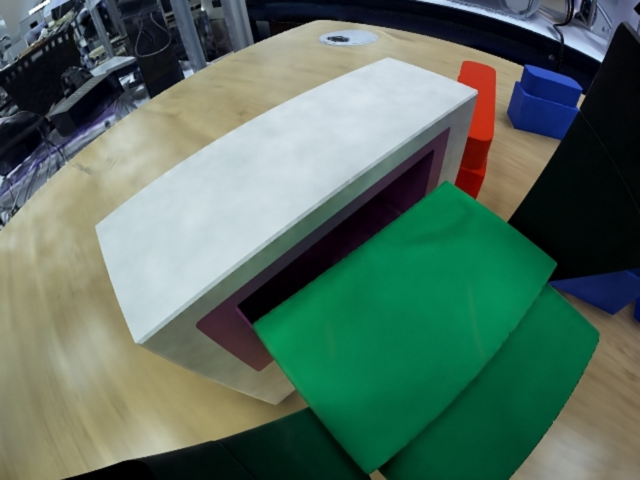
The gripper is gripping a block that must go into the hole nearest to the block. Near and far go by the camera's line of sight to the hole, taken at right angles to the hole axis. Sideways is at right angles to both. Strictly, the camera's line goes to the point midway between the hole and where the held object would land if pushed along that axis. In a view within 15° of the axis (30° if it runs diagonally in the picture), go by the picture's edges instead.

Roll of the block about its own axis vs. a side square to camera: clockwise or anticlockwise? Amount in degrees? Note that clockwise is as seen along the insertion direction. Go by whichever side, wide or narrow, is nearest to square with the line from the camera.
clockwise, 20.5°
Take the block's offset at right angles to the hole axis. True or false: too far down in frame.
True
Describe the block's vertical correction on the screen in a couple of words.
Move it up
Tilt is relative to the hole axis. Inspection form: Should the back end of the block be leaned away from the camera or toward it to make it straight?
The back end should be leaned 3.6° away from the camera.
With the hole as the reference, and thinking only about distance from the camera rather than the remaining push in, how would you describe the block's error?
Further from the camera than the target
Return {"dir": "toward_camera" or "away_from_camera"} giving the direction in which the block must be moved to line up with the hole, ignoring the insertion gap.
{"dir": "toward_camera"}
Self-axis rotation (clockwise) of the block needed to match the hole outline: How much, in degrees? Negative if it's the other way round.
0.8
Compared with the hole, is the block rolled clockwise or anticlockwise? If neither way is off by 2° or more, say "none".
none
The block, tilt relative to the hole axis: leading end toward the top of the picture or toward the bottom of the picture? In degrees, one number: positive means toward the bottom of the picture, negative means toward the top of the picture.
-3.6
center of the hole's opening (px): (355, 253)
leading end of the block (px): (365, 275)
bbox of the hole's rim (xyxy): [233, 147, 434, 353]
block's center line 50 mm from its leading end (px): (501, 407)
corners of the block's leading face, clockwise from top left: (250, 324), (447, 178), (431, 244), (285, 360)
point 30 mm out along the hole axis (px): (442, 325)
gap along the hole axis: 5.3 mm
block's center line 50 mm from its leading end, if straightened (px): (508, 395)
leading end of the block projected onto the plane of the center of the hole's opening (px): (352, 263)
